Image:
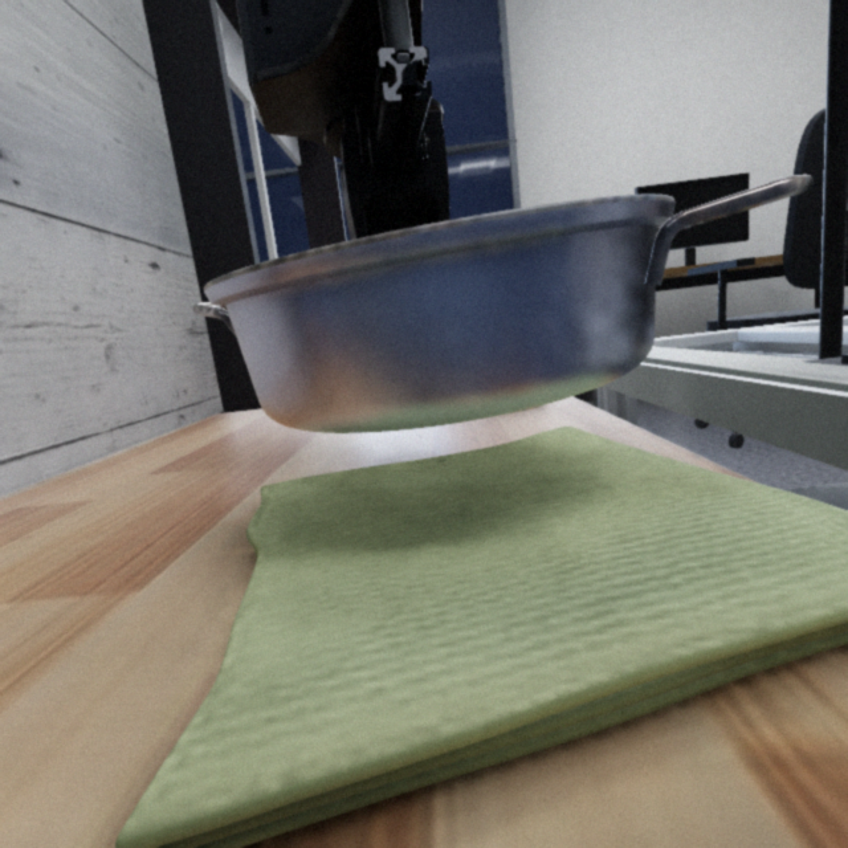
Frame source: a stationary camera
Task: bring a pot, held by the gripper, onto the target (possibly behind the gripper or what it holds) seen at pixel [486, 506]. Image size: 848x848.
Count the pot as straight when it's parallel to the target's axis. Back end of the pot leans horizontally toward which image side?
Left
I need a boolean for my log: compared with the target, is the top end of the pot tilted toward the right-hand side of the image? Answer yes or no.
no
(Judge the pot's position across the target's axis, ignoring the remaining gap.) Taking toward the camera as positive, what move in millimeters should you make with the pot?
19 mm
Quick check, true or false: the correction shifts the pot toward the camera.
True
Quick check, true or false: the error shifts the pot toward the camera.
False
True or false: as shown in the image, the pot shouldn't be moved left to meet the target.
True
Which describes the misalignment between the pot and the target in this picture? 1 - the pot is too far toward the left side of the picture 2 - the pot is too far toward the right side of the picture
1
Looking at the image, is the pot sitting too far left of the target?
Yes
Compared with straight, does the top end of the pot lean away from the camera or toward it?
toward
